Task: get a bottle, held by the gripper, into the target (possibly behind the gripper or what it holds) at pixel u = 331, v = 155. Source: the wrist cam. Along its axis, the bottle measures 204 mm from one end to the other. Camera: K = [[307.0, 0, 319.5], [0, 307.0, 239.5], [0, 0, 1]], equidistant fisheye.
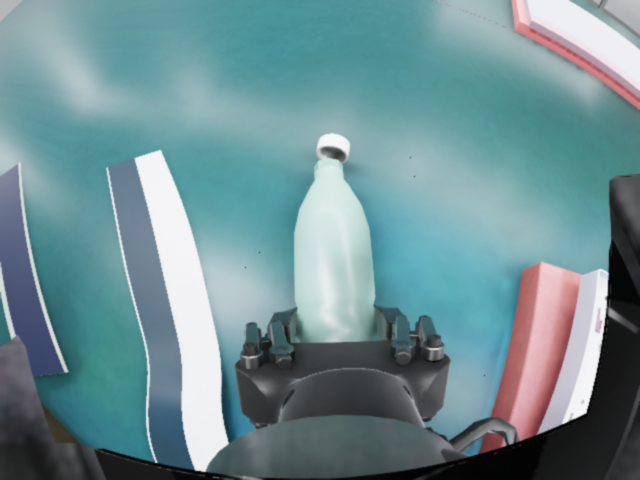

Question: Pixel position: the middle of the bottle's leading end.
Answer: (328, 166)
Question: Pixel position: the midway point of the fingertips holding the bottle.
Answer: (335, 309)
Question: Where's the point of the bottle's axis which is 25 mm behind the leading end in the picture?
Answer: (329, 190)
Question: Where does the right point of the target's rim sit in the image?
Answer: (345, 158)
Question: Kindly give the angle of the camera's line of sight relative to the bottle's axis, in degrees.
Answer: 56
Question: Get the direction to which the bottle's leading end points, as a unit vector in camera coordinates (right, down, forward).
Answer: [-0.03, -0.94, 0.34]
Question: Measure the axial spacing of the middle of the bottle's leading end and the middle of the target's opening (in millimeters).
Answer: 17.9
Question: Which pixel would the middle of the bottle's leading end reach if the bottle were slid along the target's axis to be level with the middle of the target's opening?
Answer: (331, 150)
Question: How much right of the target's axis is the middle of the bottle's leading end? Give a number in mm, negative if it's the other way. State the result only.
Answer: -1.1
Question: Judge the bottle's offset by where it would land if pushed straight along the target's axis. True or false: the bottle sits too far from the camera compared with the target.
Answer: False
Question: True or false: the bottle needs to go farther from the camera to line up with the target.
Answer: True
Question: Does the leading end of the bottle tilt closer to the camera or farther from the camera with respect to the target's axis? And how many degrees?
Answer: 2 degrees farther
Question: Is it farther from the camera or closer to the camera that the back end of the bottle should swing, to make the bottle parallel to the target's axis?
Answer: Farther
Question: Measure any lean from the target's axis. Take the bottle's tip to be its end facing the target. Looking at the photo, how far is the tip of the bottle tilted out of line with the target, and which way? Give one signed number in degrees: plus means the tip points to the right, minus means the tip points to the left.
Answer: -13°
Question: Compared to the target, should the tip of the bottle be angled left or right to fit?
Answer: Right.
